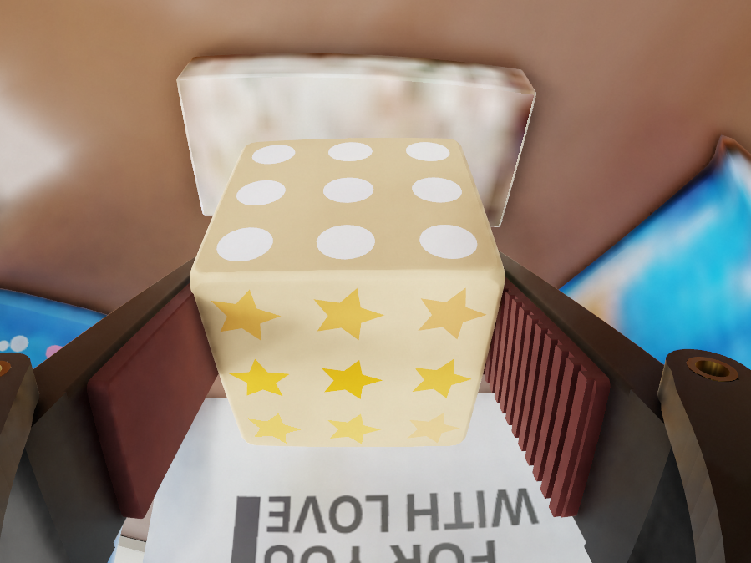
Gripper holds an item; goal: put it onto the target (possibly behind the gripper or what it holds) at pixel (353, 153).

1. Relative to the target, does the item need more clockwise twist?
Yes.
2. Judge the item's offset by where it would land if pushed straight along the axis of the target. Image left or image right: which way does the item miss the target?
Image right
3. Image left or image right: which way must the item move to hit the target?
Image left
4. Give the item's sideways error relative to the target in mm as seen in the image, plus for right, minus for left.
+1.2 mm
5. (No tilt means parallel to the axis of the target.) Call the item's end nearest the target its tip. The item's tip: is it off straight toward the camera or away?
Away, by 6.0°.
